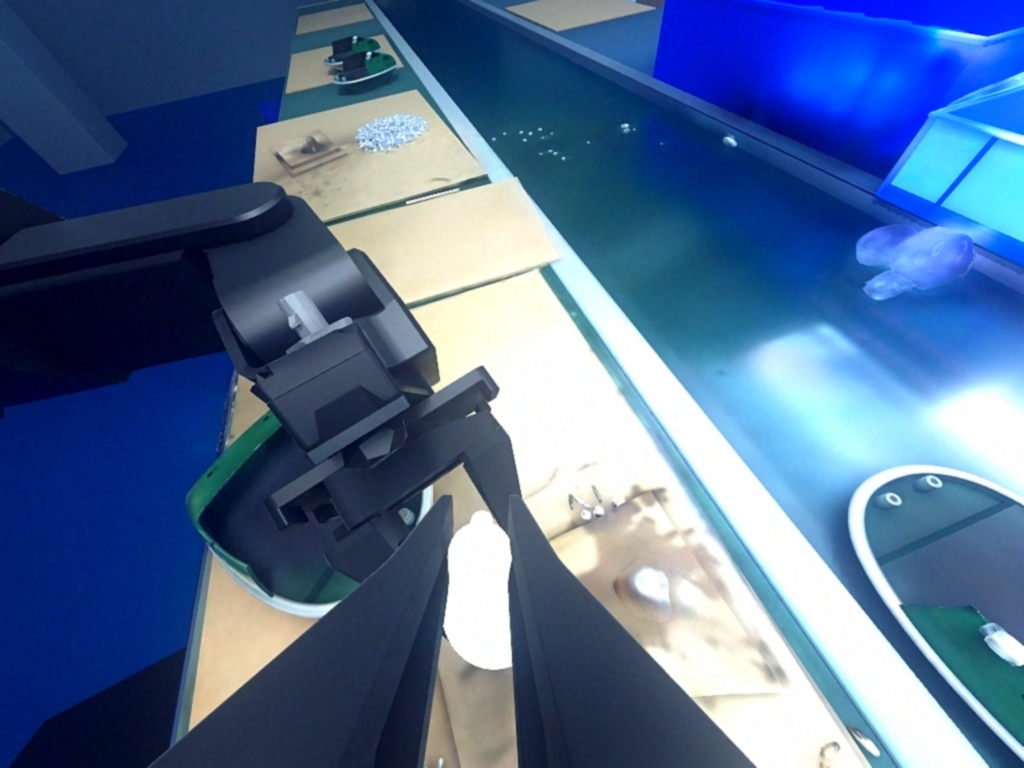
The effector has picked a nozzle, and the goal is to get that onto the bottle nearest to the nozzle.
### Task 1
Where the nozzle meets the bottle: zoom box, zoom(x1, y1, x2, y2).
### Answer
zoom(370, 480, 560, 670)
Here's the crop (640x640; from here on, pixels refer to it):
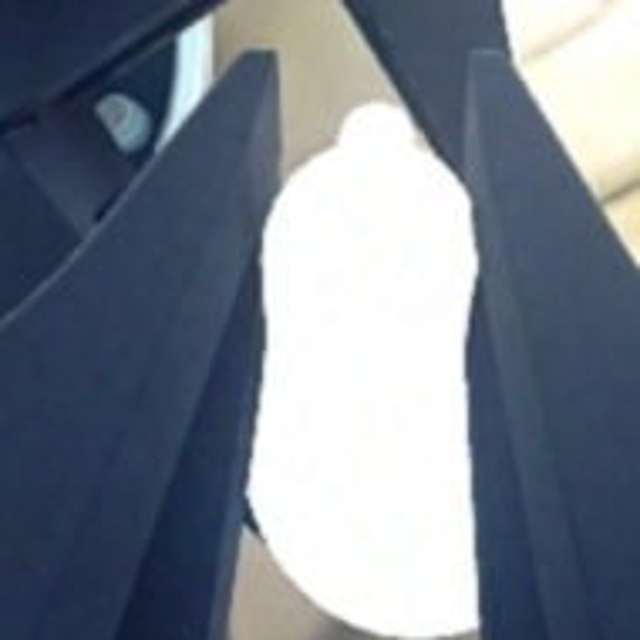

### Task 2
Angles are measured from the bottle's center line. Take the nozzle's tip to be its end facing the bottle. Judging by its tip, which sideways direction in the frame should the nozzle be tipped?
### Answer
Right

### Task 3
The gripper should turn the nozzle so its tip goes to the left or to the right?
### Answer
So the tip goes to the right.

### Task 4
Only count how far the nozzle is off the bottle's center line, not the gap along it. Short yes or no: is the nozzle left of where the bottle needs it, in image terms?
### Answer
No

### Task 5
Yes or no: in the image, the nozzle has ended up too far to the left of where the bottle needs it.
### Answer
No

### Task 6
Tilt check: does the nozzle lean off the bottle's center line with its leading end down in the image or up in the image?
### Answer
down

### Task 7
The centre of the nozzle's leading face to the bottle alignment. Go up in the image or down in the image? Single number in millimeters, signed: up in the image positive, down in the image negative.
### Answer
-0.3

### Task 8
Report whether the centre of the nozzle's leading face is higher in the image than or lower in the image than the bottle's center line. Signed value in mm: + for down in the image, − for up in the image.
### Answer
-0.3
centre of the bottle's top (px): (385, 374)
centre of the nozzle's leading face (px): (367, 329)
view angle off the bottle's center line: 12°

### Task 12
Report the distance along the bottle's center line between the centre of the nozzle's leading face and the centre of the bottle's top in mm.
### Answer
Can't tell exactly from nearly end-on: roughly 23 to 38 mm. A look from the side would settle it.
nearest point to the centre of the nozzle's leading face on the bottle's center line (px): (329, 333)
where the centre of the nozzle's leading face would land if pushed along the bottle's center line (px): (417, 371)
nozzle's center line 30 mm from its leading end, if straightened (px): (285, 258)
